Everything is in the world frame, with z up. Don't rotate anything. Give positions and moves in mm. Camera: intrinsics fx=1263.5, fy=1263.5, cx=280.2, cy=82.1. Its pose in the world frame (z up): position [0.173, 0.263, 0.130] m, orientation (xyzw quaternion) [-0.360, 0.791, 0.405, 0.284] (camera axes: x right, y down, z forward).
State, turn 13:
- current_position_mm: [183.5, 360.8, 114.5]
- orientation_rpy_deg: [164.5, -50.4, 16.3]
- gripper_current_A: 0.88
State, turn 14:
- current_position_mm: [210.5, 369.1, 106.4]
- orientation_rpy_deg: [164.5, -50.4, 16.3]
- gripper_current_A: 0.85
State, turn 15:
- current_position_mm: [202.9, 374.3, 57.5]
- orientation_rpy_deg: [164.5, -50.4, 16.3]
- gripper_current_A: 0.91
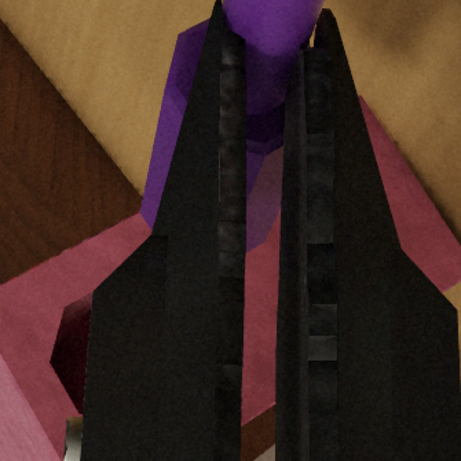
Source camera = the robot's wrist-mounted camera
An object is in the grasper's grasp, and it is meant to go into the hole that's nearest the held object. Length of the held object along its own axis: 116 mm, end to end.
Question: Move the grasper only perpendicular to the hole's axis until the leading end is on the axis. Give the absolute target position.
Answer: [194.2, 374.3, 69.2]
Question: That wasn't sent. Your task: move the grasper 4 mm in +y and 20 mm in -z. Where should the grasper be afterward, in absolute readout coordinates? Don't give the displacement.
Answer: [202.9, 378.3, 37.5]
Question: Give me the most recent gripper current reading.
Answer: 0.91 A
